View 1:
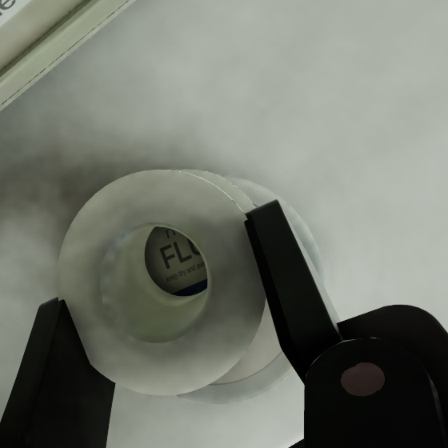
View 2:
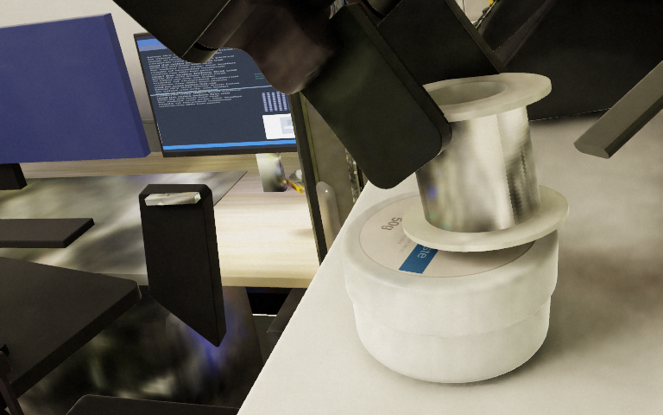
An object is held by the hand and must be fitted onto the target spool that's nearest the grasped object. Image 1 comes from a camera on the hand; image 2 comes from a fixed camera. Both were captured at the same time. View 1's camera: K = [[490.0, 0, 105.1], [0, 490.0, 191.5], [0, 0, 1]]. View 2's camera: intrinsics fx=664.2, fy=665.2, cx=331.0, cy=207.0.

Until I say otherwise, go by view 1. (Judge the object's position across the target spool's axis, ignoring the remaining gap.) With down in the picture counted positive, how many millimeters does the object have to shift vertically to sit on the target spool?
8.3 mm

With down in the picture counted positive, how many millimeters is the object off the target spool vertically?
-8.3 mm

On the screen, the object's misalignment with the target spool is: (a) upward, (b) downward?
(a) upward

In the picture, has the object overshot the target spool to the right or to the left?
It has overshot to the left.

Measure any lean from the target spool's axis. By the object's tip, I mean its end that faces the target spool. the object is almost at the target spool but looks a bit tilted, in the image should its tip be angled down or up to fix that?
its tip should be angled down.

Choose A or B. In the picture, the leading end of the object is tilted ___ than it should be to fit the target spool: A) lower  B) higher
B

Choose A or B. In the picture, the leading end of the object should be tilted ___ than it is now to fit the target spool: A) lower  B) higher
A
